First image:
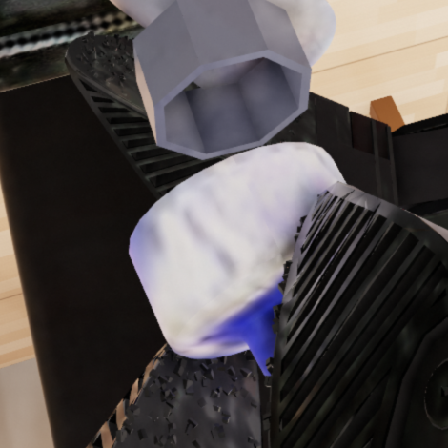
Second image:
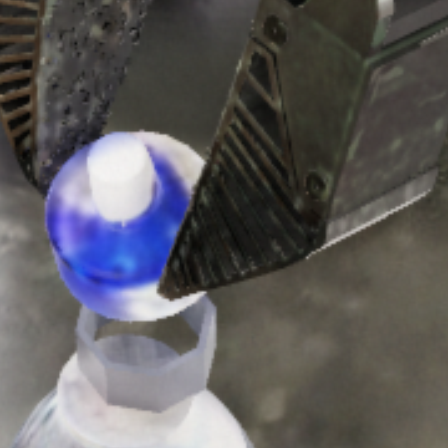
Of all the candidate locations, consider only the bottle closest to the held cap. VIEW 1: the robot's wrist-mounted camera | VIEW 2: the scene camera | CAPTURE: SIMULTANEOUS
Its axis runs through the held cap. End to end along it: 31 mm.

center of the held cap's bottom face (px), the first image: [231, 205]
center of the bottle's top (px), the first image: [234, 107]
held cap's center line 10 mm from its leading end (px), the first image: [262, 269]
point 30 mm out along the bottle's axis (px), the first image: [302, 290]
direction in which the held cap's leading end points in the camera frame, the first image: [-0.43, -0.78, 0.46]
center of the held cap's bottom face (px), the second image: [142, 246]
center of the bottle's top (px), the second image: [145, 318]
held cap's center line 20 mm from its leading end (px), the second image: [126, 189]
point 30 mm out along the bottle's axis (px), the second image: [141, 218]
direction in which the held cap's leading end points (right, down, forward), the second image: [0.11, 0.47, 0.88]
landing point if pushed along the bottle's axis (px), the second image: [144, 295]
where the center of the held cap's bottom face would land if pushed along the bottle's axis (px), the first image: [201, 120]

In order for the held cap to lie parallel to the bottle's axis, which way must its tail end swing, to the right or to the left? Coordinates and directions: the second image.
right

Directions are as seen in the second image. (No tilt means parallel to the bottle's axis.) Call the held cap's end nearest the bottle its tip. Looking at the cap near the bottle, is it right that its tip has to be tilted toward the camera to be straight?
Yes

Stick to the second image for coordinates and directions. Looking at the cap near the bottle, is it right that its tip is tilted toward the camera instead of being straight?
No

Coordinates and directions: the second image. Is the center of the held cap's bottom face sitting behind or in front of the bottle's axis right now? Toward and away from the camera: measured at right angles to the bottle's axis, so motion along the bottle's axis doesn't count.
behind

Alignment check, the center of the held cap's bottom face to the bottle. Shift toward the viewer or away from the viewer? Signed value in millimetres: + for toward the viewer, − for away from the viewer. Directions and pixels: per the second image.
+5.0

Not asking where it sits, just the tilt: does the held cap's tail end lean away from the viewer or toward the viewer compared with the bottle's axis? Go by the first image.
away

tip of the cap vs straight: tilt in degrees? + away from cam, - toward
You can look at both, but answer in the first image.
-6.5°
